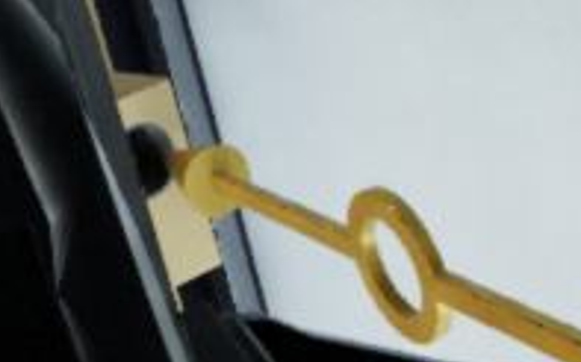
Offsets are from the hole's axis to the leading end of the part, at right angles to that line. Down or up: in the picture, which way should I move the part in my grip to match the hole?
down
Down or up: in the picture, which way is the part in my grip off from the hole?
up
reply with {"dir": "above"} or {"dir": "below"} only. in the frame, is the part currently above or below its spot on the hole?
{"dir": "above"}
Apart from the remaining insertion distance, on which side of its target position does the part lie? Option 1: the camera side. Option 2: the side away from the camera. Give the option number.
2
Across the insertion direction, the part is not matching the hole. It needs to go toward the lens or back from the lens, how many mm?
Toward the lens, 4 mm.
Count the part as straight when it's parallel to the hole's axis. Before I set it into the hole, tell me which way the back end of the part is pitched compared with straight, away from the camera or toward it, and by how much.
Toward the camera by 8°
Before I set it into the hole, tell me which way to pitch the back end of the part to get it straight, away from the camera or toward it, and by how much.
Away from the camera by 8°
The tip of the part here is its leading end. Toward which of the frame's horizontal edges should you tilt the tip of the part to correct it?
Toward the bottom edge
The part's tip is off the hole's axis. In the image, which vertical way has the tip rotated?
Up
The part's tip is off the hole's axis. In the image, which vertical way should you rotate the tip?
Down
